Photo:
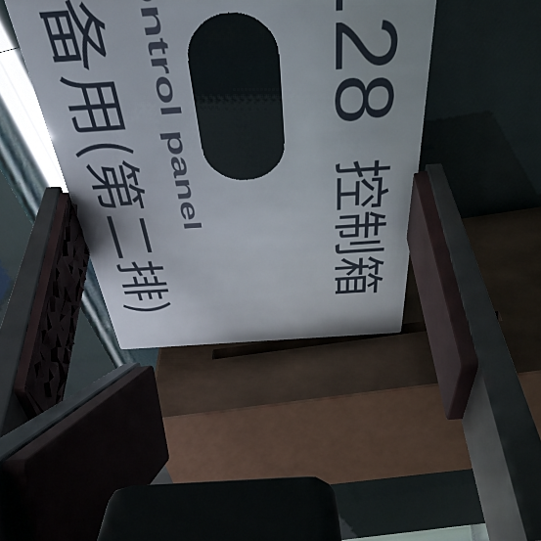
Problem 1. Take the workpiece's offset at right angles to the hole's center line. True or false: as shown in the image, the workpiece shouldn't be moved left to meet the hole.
True

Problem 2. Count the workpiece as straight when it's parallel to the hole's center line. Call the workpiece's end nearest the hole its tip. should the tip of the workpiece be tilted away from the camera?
no

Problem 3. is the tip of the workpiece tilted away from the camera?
yes

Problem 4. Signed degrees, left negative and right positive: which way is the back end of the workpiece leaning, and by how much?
+6°

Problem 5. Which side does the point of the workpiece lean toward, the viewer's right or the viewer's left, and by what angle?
The viewer's left, 6°

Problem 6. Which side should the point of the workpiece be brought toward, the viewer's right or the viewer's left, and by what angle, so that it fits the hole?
The viewer's right, 6°
